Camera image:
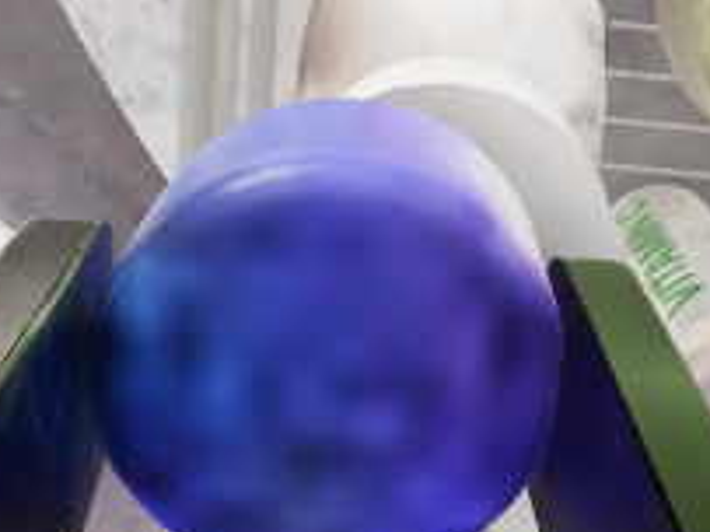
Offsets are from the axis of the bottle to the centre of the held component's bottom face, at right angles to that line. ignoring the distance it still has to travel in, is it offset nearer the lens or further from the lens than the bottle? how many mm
further from the lens, 3 mm

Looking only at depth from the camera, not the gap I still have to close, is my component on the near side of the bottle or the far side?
It's on the far side.

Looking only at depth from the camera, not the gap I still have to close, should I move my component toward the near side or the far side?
Toward the near side.

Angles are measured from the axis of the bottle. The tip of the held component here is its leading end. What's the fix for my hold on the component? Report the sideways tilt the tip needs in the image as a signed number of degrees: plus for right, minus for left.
4°

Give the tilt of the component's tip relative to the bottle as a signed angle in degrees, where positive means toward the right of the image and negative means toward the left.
-4°

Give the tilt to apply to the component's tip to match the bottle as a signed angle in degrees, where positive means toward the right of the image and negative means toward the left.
+4°

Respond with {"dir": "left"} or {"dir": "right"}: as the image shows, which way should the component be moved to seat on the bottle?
{"dir": "right"}

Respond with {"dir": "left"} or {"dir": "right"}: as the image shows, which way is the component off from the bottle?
{"dir": "left"}

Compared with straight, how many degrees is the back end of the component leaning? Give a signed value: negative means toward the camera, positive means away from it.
+5°

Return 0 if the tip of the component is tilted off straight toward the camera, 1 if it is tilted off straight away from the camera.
0

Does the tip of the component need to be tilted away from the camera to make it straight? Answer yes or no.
yes
